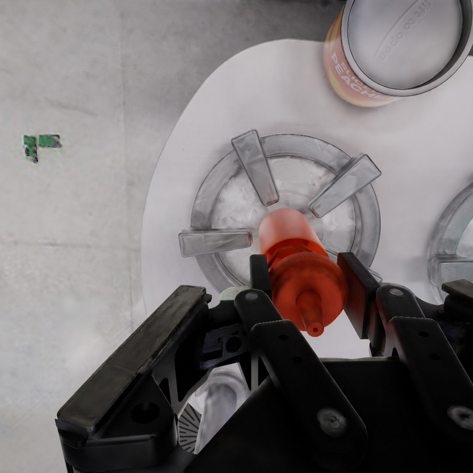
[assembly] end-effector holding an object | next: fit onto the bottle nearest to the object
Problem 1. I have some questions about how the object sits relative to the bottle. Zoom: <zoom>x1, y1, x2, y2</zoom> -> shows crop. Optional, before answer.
<zoom>240, 210, 380, 350</zoom>
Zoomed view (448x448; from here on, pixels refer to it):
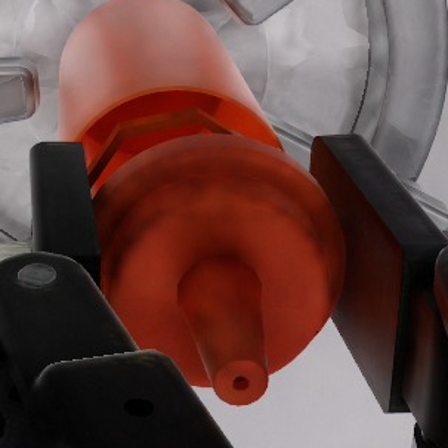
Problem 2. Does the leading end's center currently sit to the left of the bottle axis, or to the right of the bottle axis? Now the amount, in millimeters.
right, 1.9 mm
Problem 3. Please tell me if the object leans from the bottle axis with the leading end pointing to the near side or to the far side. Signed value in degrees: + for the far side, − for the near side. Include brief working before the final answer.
Leading end at [205, 252]
30 mm back along its center line: [249, 373]
If it were straight, that would be at [240, 353]
The difference has a component of 22.9 px to the far side
At about 8.23 px/mm, that's 22.9 / 8.23 = 2.8 mm
Its rear end leans asin(2.8 / 30) = 5° that way, so its leading end points to the near side
Answer: -5
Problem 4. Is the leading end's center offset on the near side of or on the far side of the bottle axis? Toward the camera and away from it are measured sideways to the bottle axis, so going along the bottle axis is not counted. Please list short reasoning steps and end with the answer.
Leading end at [205, 252], bottle at [178, 210]
Gap along the axis ≈ 11.5 mm
Pushed straight on, it lands at [195, 222]
Its miss has a component of 16.4 px to the far side
Scale that way ≈ 6.51 px/mm
Offset = 16.4 / 6.51 = 2.5 mm
Answer: far side
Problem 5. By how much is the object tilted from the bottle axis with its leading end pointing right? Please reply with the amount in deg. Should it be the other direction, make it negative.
0
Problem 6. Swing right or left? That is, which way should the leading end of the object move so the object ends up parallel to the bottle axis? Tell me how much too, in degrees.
0°
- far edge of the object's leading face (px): [240, 359]
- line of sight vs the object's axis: 28°
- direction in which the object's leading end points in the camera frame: [0.01, -0.32, 0.95]
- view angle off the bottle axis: 21°
